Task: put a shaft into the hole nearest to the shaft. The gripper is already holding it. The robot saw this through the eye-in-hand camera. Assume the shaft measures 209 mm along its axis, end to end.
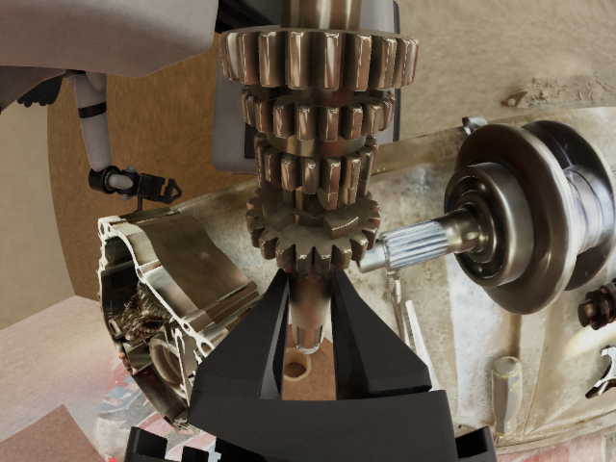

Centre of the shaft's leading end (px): (307, 343)
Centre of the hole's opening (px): (293, 364)
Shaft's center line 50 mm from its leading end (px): (309, 310)
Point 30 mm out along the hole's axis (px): (291, 351)
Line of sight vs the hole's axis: 17°
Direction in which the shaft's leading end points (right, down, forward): [-0.02, 0.71, 0.70]
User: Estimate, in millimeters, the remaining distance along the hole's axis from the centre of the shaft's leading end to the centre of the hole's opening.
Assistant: Hard to tell from this far: about 3 to 26 mm. A closer look would settle it.
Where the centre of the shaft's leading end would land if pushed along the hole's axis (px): (307, 351)
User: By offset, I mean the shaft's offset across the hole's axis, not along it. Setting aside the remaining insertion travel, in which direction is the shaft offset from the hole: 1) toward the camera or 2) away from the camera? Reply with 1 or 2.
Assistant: 2
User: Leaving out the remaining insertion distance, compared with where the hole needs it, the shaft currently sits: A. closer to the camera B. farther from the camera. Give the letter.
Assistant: B
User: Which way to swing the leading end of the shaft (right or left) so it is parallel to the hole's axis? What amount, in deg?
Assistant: 0°
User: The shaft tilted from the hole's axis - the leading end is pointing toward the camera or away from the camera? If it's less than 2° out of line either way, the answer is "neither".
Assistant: neither
